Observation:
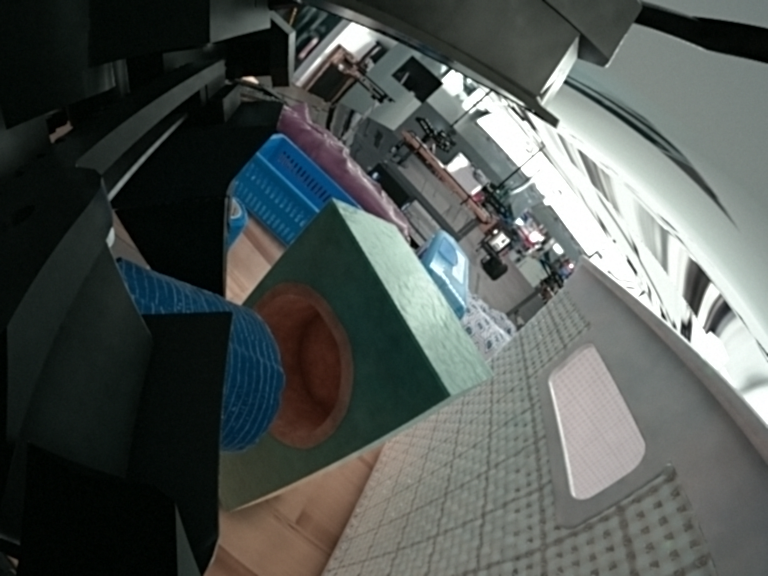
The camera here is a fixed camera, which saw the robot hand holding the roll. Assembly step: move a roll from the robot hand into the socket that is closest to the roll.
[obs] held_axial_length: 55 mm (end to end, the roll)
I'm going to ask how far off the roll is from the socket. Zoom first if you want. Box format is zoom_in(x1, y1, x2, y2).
zoom_in(150, 210, 460, 520)
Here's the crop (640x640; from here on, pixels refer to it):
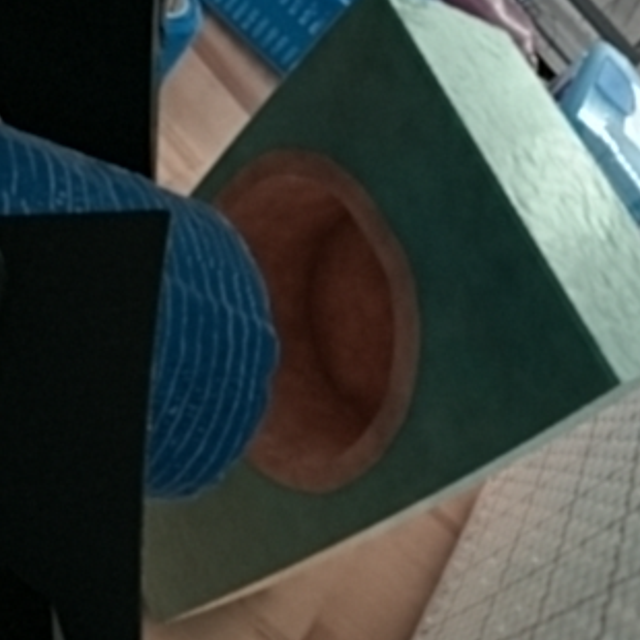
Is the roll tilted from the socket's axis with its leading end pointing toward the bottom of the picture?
yes
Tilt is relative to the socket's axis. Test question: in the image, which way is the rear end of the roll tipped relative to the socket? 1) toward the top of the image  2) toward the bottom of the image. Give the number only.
1
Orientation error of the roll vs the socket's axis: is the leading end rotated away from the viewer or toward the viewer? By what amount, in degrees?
away, 4°
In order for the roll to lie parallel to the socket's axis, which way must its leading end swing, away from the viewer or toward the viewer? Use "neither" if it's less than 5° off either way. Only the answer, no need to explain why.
neither
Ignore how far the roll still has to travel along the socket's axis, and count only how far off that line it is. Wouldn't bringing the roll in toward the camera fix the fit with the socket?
No
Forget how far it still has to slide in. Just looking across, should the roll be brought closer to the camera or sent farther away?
farther away
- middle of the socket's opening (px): [282, 320]
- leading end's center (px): [184, 356]
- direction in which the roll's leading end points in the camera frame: [0.52, 0.34, 0.79]
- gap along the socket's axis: 24.1 mm
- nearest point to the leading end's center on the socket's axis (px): [174, 328]
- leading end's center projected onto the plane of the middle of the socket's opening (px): [292, 344]
